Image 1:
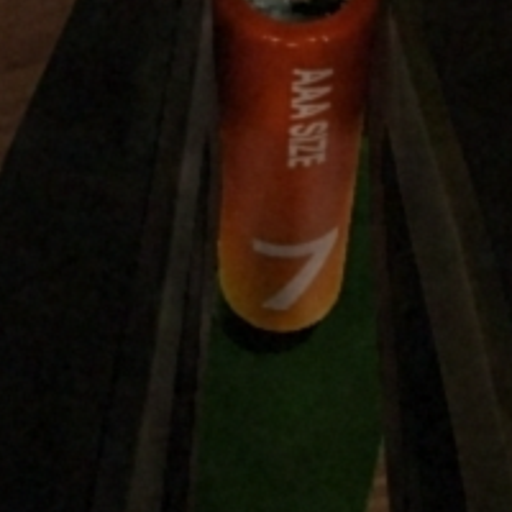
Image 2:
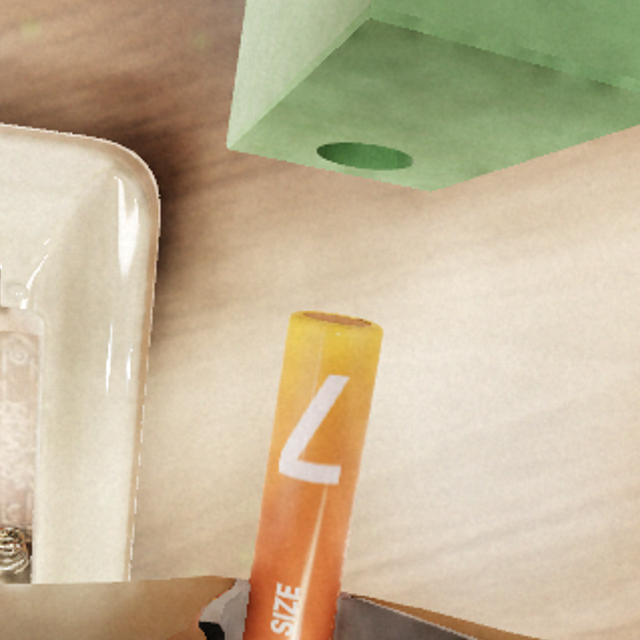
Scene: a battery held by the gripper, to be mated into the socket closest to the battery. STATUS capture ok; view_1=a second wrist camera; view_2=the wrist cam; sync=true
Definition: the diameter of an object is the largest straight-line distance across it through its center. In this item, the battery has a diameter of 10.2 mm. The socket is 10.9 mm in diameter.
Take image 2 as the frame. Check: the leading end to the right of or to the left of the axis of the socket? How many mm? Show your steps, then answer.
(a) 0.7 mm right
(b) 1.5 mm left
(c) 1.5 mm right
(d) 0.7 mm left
Leading end at (337, 319), socket at (365, 157)
Gap along the axis ≈ 18.4 mm
Pushed straight in, it lands at (359, 149)
Its miss has a component of 6.1 px to the left
Scale that way ≈ 9.18 px/mm
Offset = 6.1 / 9.18 = 0.7 mm
Answer: d
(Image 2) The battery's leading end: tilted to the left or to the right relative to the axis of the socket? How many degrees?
1° right
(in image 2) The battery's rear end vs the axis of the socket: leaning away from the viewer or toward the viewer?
Away
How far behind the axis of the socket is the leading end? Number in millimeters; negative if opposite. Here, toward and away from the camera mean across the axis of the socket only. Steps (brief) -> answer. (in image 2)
Image 2: leading end at (337, 319), socket at (365, 157)
Image 1: leading end at (280, 277), socket at (267, 296)
Let g be the gap along the axis, d the offset away from image 2's camera, and s the offset to the right in image 2
s ≈ -0.7 mm
In image 2 it looks 17.1 mm out along the axis: 0.97 g + 0.25 d = 17.1
In image 1 it looks 1.6 mm out along the axis: 0.24 g + 0.96 d - 0.12 s = 1.6
Solving: g = 18.4 mm, d = -3.0 mm
Answer: -3.0
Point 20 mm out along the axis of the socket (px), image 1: (269, 238)
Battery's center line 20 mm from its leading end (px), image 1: (286, 159)
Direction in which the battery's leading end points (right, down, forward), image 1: [0.05, 0.58, 0.81]
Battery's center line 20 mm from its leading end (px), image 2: (308, 497)
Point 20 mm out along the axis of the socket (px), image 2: (341, 335)
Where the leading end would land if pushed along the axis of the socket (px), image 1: (277, 326)
